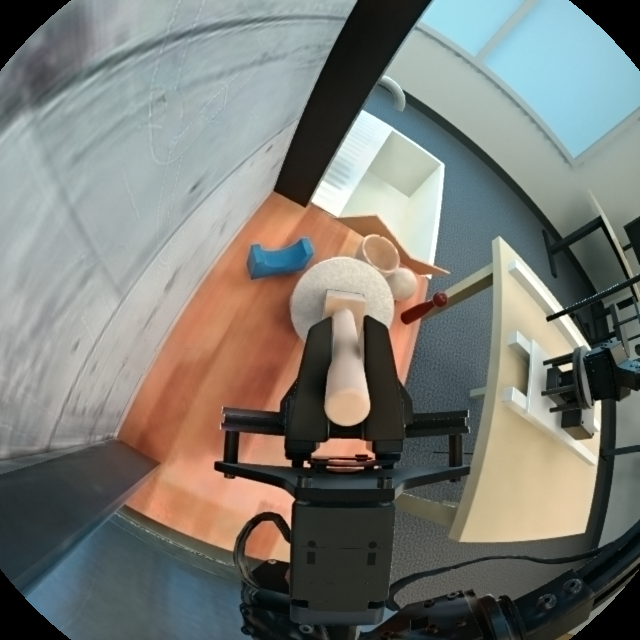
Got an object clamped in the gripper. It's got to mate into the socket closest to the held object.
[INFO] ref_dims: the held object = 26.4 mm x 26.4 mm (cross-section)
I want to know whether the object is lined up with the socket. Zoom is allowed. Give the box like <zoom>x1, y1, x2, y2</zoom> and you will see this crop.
<zoom>290, 250, 390, 350</zoom>
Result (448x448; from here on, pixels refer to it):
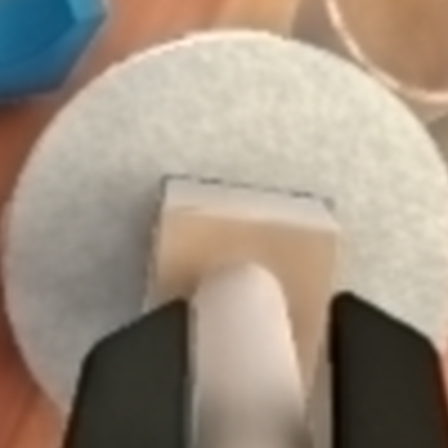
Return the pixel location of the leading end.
x=233, y=263
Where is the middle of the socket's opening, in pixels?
x=236, y=270
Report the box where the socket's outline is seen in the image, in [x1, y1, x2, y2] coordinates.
[138, 173, 335, 365]
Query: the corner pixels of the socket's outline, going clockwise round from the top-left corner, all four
x=161, y=173, x=335, y=198, x=307, y=365, x=138, y=341
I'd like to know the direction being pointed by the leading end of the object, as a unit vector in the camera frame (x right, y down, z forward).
[0.05, -0.23, 0.97]
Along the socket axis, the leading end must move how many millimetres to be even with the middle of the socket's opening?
Can't tell exactly when looking along the axis: about 0 to 10 mm. A side view would settle it.
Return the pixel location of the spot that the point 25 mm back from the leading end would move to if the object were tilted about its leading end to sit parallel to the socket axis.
x=238, y=296
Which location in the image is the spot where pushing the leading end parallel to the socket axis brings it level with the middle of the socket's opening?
x=232, y=261
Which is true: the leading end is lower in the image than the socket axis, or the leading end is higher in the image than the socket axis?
higher
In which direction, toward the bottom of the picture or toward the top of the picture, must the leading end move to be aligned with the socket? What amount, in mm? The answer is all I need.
1.7 mm down
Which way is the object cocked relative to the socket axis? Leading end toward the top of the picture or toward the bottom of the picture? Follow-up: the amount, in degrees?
1° down
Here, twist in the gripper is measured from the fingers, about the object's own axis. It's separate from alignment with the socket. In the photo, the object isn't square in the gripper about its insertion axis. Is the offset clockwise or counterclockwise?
Clockwise
